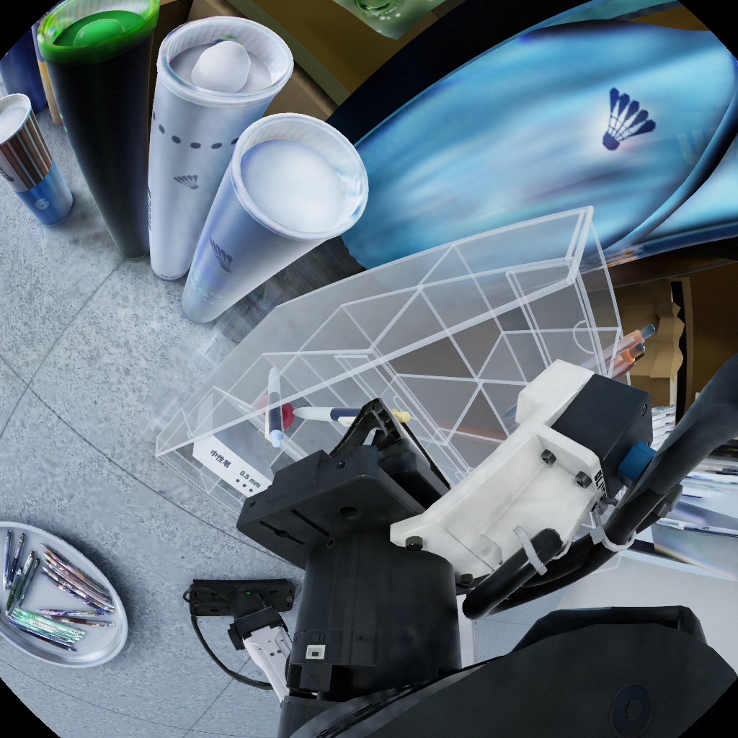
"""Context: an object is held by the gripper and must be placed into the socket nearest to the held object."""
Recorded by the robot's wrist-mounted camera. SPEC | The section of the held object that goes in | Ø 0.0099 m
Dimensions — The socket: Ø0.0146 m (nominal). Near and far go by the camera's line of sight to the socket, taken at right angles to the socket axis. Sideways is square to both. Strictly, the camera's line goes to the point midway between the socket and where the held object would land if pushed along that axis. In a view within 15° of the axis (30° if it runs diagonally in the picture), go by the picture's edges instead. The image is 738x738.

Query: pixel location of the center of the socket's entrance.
(280, 415)

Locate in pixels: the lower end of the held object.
(293, 412)

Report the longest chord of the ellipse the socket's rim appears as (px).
16

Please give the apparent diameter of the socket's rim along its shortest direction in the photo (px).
14

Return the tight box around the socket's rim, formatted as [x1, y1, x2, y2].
[273, 407, 287, 422]

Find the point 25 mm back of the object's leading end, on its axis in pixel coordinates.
(306, 412)

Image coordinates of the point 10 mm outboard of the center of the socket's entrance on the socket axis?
(284, 416)

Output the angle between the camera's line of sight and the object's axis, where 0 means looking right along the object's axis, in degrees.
25

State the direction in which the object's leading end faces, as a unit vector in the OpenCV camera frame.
[-0.61, 0.09, 0.79]

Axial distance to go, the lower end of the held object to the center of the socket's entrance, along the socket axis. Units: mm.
Can't tell exactly at this size: about 0 to 19 mm. A closer look would help.

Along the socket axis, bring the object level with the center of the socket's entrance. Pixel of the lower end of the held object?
(289, 410)

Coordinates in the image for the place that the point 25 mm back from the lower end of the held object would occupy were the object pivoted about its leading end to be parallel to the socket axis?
(305, 416)

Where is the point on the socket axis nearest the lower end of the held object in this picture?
(284, 417)

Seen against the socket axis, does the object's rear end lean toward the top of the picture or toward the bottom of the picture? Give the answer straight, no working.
Up

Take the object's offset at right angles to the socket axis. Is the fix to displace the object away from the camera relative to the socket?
No
